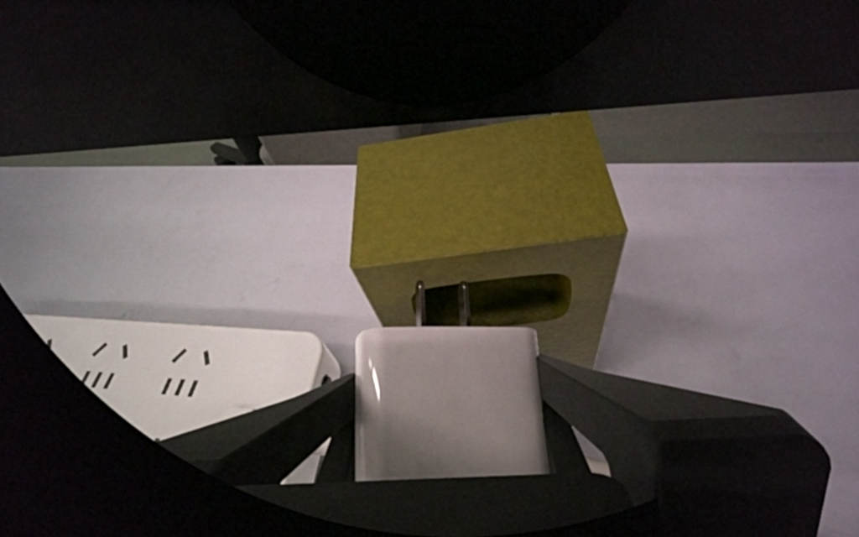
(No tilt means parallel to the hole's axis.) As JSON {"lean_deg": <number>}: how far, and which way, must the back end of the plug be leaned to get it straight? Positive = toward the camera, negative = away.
{"lean_deg": 17}
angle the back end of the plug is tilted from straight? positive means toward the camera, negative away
-17°
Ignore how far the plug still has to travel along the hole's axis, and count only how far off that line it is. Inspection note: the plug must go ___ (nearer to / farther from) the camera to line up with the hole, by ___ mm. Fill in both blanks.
Farther from, 24.6 mm
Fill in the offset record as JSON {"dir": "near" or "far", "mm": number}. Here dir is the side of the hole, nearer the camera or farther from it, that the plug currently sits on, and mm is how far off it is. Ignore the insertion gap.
{"dir": "near", "mm": 24.6}
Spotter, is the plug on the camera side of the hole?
Yes
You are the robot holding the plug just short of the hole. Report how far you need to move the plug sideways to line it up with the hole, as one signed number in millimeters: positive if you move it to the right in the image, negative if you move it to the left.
+14.7 mm
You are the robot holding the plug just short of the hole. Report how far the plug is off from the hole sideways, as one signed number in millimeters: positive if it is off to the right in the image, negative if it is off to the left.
-14.7 mm
